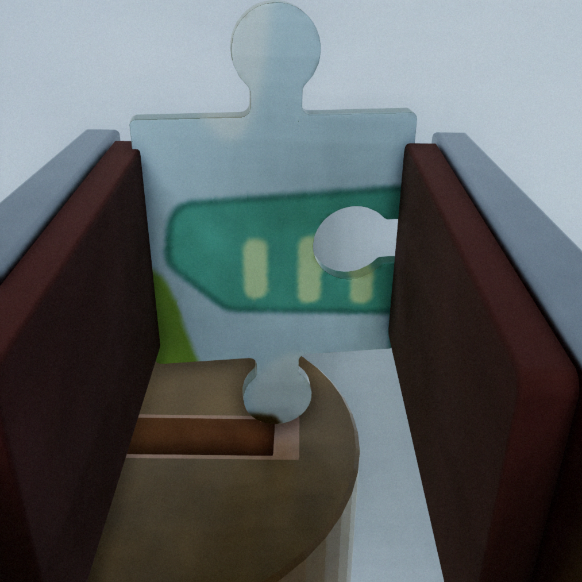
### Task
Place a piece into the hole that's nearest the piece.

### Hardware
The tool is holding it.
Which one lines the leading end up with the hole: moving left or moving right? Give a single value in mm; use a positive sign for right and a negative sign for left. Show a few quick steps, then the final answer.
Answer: Leading end at [277, 419], hole at [143, 435]
Gap along the axis ≈ 2.4 mm
Pushed straight in, it lands at [277, 433]
Its miss has a component of 133.3 px right
Scale that way ≈ 7.88 px/mm
Offset = 133.3 / 7.88 = 16.9 mm
So: -16.9
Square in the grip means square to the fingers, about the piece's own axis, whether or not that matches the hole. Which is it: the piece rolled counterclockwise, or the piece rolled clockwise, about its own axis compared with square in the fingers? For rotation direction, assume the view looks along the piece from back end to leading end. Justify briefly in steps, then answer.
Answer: Across its leading end, its midline runs from [251, 421] to [302, 417]
Square in the fingers, that would run from [251, 419] to [302, 419]
So it's rolled about 7° counterclockwise
So: counterclockwise
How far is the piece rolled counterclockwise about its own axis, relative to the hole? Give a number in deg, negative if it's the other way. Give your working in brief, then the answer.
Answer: Across its leading end, its midline runs from [251, 421] to [302, 417]
Matched to the hole, that would run from [251, 418] to [302, 419]
So it's rolled about 8° counterclockwise
So: 8
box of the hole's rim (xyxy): [3, 416, 275, 456]
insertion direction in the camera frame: [0.00, 0.87, 0.50]
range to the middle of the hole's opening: 9.2 cm
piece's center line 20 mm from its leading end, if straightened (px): [275, 280]
